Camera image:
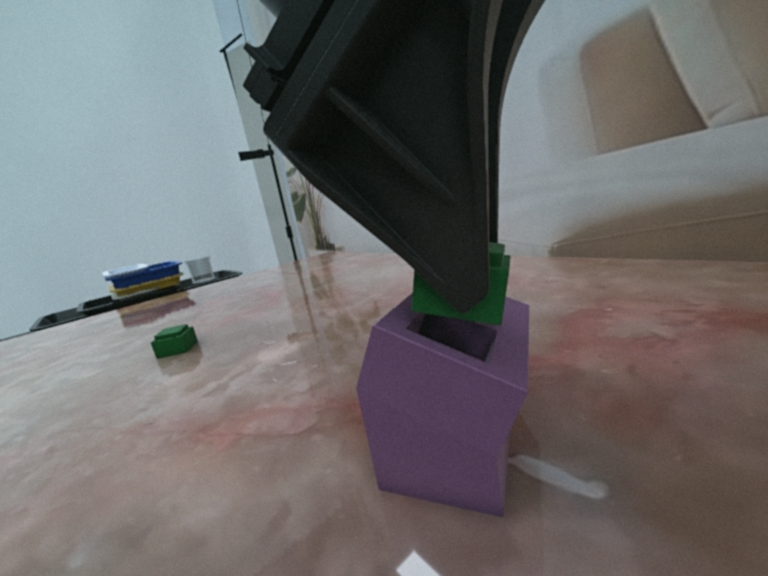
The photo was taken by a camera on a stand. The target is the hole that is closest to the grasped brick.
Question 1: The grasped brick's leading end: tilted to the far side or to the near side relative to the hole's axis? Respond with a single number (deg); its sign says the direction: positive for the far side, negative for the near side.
-1

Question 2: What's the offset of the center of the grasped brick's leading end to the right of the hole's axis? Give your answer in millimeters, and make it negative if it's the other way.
-1.0

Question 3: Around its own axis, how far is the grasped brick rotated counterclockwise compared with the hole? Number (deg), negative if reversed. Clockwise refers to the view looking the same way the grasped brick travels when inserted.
+2

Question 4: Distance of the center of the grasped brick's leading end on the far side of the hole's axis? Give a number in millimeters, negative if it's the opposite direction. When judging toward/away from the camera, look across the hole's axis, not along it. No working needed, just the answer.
-1.5

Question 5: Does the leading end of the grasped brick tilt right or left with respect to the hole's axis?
Right
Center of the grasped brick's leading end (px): (460, 305)
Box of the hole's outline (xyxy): [405, 304, 497, 363]
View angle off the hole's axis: 66°
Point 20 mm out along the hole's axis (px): (470, 285)
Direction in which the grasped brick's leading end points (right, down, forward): [-0.04, 0.96, 0.27]
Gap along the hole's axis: 11.5 mm
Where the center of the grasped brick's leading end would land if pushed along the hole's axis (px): (451, 330)
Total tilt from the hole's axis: 13°
